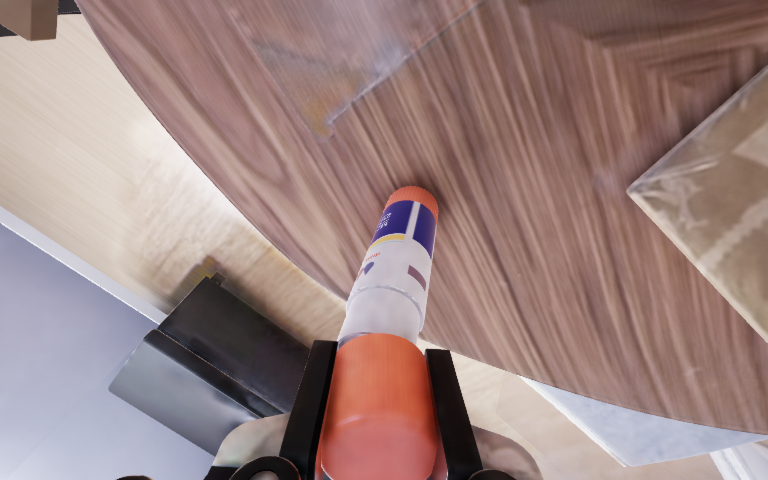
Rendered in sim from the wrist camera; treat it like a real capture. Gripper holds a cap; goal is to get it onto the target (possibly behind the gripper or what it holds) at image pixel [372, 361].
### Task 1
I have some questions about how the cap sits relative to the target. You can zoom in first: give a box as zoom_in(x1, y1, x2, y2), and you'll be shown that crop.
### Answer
zoom_in(300, 280, 500, 480)
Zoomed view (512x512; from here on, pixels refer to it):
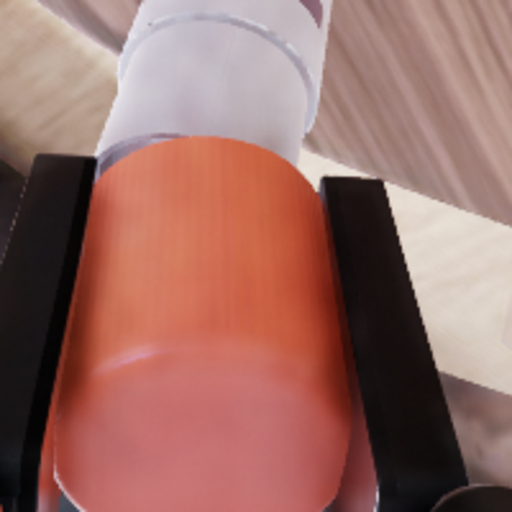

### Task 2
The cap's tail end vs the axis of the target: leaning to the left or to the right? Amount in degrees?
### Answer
10° right

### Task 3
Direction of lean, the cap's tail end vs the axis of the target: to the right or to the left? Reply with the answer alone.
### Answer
right

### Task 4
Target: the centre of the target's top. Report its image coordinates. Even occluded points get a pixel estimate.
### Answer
[185, 209]

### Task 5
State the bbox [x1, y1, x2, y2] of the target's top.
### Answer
[84, 133, 288, 277]

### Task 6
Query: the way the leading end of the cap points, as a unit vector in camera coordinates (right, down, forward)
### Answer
[-0.01, -0.42, 0.91]

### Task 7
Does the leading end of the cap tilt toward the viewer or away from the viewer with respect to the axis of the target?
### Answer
away

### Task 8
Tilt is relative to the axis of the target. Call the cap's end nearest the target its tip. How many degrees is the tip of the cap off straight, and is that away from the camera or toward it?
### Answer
9°, away from the camera

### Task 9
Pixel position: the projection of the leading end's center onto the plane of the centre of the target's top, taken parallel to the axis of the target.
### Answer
[210, 199]

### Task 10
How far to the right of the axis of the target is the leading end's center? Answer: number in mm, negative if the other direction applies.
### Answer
2.5

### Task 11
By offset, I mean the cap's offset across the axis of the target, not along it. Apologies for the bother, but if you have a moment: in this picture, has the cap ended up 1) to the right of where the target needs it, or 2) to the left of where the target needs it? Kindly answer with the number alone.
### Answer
1

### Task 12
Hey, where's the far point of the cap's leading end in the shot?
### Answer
[183, 321]

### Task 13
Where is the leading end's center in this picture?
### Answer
[202, 233]

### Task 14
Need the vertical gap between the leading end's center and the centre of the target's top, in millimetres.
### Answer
4.7

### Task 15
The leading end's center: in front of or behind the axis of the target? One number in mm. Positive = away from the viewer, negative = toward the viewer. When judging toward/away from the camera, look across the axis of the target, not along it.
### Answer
-2.8

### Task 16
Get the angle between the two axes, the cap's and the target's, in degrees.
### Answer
13
